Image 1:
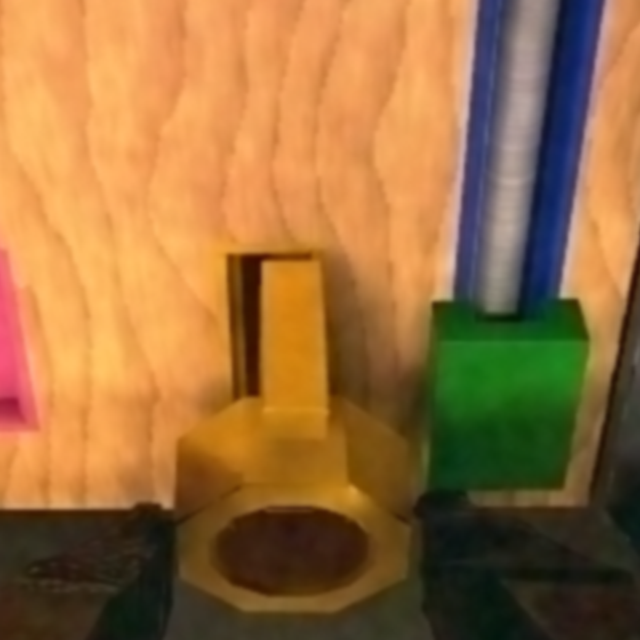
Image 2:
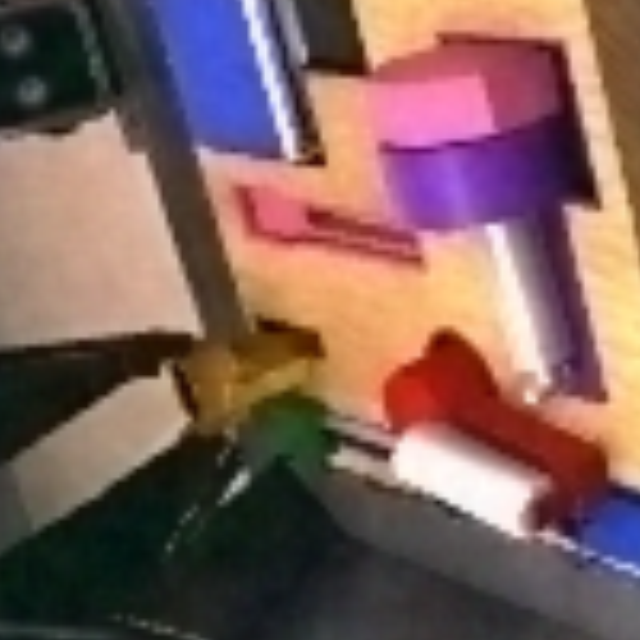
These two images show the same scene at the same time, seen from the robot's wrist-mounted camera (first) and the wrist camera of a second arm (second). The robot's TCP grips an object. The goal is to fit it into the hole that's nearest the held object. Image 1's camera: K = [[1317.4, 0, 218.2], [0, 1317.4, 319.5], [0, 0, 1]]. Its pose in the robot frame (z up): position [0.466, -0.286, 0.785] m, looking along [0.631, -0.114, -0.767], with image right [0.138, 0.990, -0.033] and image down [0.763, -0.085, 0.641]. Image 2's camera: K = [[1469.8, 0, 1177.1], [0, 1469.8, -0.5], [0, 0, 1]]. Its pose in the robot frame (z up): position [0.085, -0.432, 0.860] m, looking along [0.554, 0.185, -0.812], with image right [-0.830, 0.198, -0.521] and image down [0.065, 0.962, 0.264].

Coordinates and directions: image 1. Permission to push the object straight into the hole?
No. Swing the object's tail end 8° toward the viewer, pivoting on its leading end. Move the object 2.1 mm to the left and 6.0 mm away from the viewer. Then slide it straight in.
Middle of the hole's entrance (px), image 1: (271, 374)
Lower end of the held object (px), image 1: (288, 360)
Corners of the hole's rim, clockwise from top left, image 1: (229, 256), (308, 254), (308, 476), (240, 477)
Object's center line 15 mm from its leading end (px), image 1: (290, 458)
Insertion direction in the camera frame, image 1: [0.03, -0.64, 0.77]
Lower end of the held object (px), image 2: (288, 352)
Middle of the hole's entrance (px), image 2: (289, 337)
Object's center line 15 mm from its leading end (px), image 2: (234, 374)
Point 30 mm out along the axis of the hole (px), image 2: (187, 382)
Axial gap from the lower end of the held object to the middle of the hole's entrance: 4.0 mm
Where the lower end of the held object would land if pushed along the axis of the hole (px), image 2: (301, 346)
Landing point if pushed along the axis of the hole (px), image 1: (287, 339)
